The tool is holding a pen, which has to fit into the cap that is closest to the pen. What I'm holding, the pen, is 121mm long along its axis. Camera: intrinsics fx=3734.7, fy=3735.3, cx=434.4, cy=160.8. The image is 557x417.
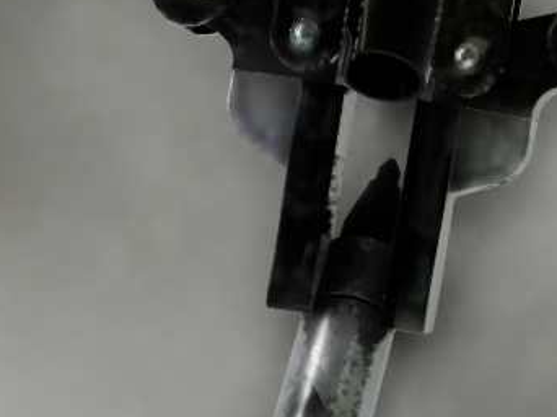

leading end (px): (392, 160)
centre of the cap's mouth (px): (381, 75)
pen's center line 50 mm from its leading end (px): (330, 388)
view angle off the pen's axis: 50°
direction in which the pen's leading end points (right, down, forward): [0.19, -0.74, 0.64]
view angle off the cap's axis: 57°
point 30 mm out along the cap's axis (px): (346, 219)
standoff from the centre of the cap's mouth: 16.6 mm
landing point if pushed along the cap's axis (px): (411, 80)
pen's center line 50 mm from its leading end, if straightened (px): (331, 411)
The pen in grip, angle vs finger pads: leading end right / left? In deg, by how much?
right, 1°
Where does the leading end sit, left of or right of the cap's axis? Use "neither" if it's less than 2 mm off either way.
right
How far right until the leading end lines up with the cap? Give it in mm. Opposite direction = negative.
-5.2
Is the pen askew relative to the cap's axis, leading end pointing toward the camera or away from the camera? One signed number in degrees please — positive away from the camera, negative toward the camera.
8
